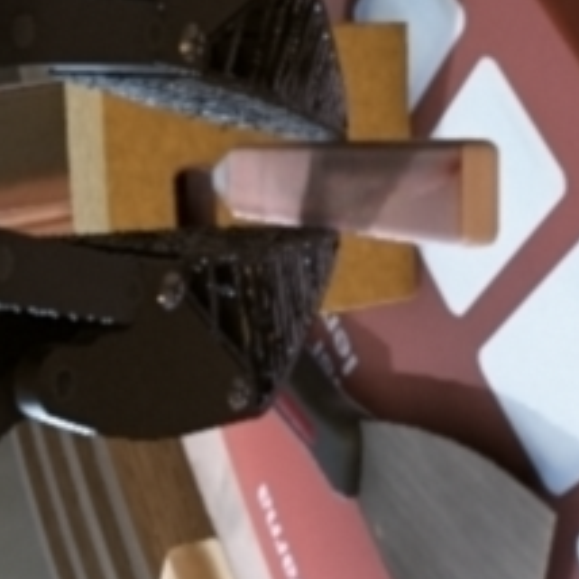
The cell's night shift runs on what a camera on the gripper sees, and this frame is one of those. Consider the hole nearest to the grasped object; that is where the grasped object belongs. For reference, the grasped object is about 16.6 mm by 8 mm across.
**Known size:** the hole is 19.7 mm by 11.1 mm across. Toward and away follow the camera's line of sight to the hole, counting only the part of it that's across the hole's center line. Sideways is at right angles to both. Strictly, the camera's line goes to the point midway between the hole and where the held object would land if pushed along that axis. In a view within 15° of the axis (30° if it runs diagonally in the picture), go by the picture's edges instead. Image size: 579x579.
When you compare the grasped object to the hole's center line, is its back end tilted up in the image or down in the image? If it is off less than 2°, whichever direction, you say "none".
up
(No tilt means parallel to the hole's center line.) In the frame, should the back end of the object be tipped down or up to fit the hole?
down
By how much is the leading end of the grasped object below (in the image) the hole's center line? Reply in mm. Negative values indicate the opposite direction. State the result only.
-8.4
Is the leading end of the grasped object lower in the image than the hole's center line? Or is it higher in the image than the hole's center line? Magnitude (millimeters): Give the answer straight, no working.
higher, 8.4 mm
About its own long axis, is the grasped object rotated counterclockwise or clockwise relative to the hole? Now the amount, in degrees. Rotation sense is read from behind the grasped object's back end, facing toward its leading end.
clockwise, 5°
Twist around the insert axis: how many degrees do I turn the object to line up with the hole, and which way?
5°, counterclockwise
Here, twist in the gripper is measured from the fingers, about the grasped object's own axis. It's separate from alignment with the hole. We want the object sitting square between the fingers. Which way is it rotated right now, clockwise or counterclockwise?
Right now it's rotated counterclockwise, by 4°.
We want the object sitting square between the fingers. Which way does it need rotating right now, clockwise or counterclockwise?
It needs rotating clockwise, by 4°.
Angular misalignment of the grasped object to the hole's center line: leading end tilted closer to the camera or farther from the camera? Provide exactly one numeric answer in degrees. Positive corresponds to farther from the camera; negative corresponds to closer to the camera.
2
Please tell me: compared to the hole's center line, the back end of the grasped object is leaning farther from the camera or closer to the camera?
closer
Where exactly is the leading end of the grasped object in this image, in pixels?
[215, 177]
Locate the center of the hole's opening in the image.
[195, 206]
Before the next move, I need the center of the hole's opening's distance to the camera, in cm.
28.4 cm
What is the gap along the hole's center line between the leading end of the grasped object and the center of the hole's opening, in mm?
14.2 mm
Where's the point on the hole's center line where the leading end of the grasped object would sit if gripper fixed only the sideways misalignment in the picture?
[213, 213]
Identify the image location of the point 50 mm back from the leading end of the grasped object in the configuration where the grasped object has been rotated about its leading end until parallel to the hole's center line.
[296, 203]
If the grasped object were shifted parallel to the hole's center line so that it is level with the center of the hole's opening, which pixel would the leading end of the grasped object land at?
[197, 171]
